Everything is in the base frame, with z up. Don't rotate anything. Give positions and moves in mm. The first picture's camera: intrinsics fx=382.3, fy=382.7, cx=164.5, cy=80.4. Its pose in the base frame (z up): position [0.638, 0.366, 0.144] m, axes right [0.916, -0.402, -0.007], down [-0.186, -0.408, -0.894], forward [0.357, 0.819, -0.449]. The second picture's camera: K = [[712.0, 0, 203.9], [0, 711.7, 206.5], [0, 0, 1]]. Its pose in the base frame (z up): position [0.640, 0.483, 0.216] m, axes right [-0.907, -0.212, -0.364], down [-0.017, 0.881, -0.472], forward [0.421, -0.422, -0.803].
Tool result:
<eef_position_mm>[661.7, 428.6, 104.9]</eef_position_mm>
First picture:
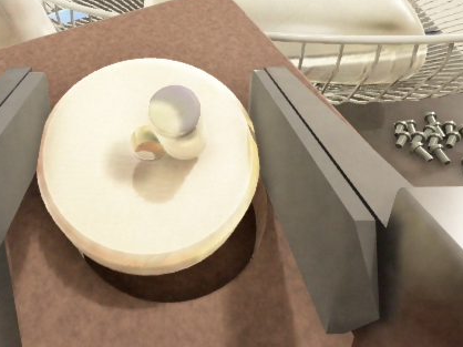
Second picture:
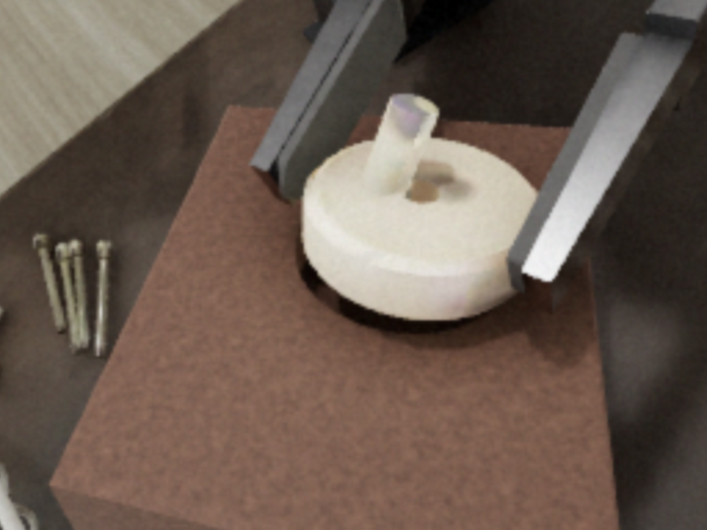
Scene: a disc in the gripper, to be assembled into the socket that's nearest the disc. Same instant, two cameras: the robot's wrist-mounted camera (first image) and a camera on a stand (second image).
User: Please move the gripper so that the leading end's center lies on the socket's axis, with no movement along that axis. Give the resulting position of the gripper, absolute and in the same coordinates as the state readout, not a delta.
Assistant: [664.0, 424.7, 103.8]
